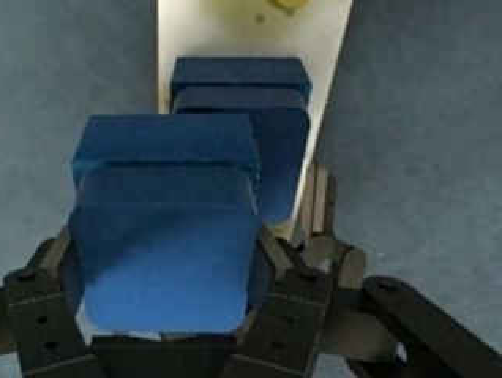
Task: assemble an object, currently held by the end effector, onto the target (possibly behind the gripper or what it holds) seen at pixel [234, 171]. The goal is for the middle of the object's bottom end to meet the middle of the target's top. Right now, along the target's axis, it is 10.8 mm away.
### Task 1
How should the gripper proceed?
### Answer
Tilt the object's tail end 4 degrees to the left, pivoting on its leading end. Shift the object 29 mm to the right and 2 mm nearer to the camera. Then guide it straight on.
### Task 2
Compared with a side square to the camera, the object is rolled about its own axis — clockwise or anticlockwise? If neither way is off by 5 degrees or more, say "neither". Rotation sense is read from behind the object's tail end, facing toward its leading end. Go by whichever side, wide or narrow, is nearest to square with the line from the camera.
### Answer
neither
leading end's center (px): (168, 184)
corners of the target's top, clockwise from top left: (169, 105), (315, 107), (290, 226), (170, 221)
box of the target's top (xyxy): [169, 105, 315, 226]
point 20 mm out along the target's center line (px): (236, 194)
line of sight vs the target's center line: 29 degrees
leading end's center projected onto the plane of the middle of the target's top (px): (170, 172)
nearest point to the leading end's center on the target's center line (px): (235, 183)
